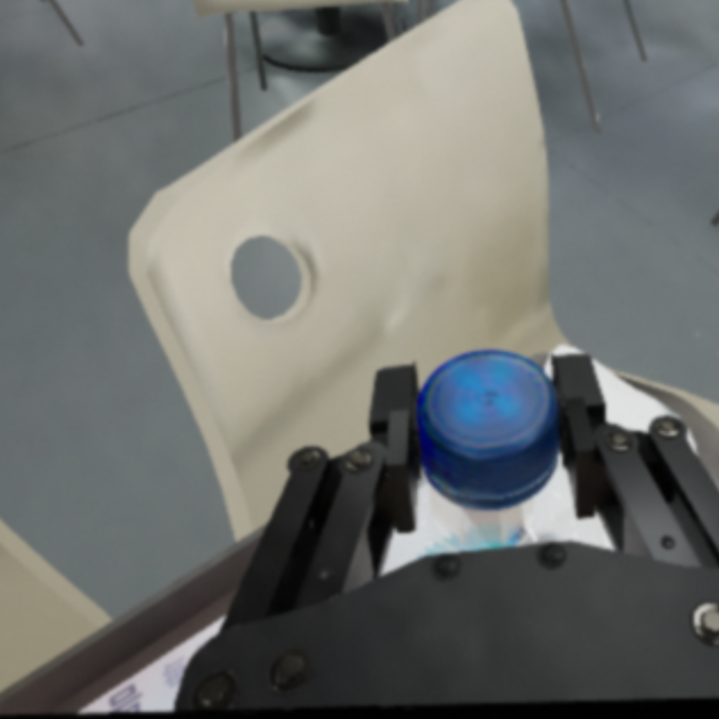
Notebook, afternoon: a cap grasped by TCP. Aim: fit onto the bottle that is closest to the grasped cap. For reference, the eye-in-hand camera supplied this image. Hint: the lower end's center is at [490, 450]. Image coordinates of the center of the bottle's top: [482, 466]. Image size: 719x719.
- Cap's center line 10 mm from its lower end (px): [488, 420]
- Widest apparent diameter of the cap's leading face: 139 px
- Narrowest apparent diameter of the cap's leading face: 114 px

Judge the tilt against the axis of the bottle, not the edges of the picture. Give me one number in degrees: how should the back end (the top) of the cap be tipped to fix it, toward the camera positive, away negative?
+7°

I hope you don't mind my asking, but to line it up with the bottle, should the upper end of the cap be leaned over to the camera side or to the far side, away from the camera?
Camera side

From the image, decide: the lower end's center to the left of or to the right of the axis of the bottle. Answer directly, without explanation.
Right

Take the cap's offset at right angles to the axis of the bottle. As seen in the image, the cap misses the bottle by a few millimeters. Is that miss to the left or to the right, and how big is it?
To the right, 2 mm
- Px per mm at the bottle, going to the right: 4.2
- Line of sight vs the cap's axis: 39°
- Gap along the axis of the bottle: 9 mm
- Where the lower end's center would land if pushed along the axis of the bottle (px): [490, 472]

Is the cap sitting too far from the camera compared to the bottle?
No

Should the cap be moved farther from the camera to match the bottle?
Yes
